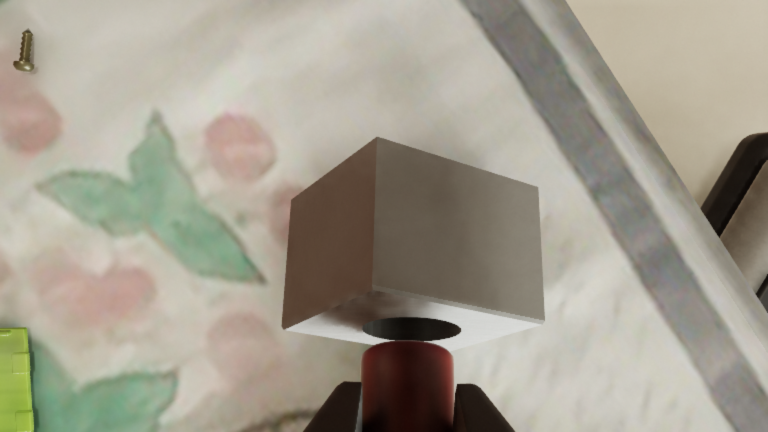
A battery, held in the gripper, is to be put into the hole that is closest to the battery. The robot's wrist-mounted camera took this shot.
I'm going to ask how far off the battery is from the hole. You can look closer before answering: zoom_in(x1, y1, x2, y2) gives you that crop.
zoom_in(310, 222, 520, 432)
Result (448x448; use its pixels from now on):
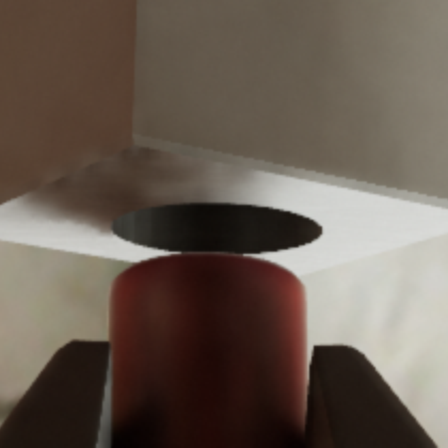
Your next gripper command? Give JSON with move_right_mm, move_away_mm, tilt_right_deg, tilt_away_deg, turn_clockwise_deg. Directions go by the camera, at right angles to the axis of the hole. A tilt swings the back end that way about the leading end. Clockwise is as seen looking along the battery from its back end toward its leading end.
{"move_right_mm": 0.6, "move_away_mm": 1.5, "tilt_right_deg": 0, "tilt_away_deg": 6, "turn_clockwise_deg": 0}
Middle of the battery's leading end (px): (207, 266)
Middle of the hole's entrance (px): (216, 230)
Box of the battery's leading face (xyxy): [114, 234, 300, 295]
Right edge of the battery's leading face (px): (301, 267)
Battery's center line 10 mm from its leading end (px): (206, 405)
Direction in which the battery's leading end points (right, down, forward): [0.02, -0.88, 0.47]
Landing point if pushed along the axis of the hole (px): (208, 225)
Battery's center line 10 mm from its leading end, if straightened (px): (205, 408)
